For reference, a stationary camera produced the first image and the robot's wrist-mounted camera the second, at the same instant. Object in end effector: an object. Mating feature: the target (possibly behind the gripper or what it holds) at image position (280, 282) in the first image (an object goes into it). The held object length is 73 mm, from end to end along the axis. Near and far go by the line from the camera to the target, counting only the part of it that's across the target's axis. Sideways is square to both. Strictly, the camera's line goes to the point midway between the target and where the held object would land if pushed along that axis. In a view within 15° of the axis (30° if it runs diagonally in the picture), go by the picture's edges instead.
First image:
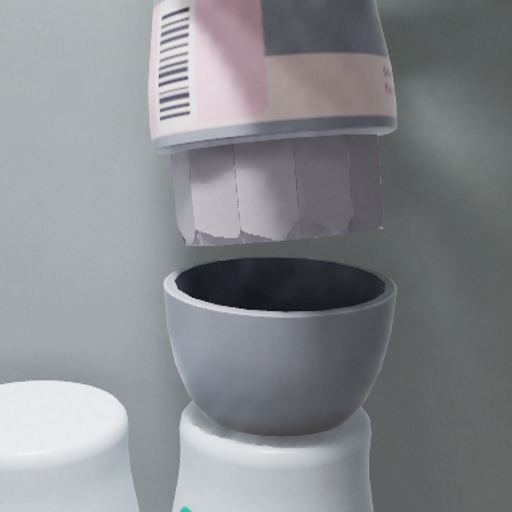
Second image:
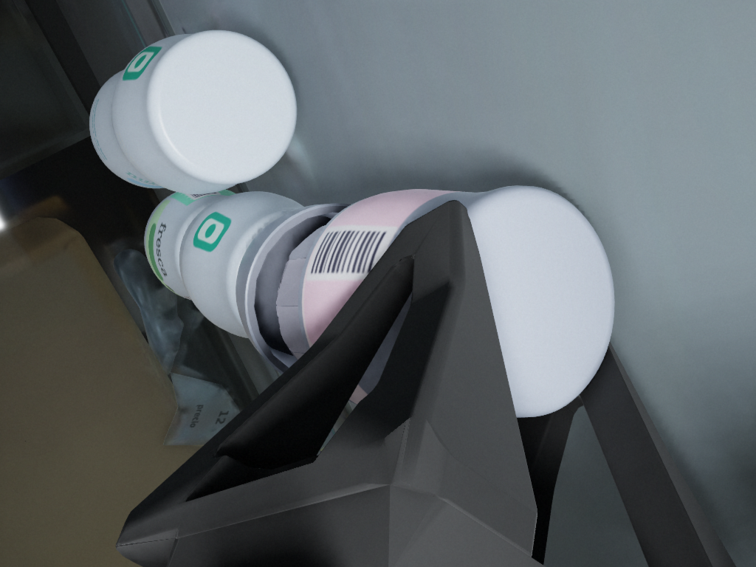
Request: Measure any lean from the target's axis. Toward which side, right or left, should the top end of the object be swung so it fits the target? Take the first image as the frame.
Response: right
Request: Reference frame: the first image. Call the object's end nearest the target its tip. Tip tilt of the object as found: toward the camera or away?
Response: As found, the tip is tilted 9.6° toward the camera.
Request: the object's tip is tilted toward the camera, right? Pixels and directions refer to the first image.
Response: yes
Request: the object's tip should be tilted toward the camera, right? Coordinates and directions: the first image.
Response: no
